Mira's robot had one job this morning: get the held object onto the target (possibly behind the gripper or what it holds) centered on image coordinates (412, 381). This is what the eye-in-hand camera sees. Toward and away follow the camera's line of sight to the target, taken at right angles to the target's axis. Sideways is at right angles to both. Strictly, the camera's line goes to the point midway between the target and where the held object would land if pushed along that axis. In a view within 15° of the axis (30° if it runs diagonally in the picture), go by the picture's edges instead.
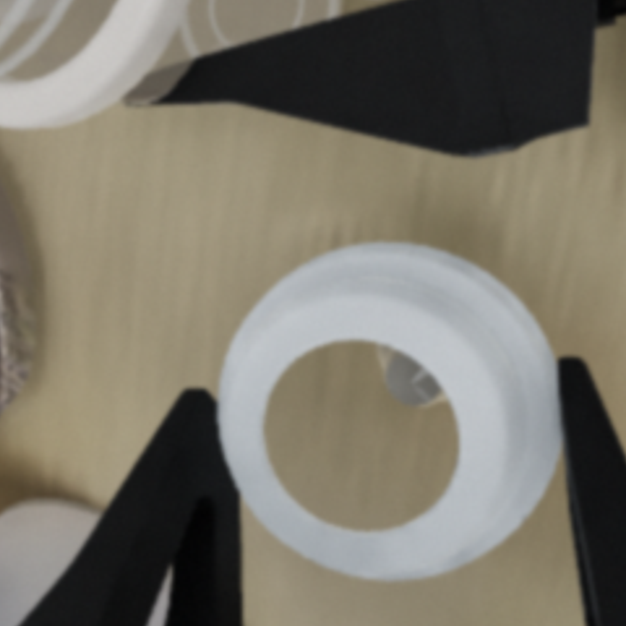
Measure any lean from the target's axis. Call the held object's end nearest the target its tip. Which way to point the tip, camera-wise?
Toward the camera.
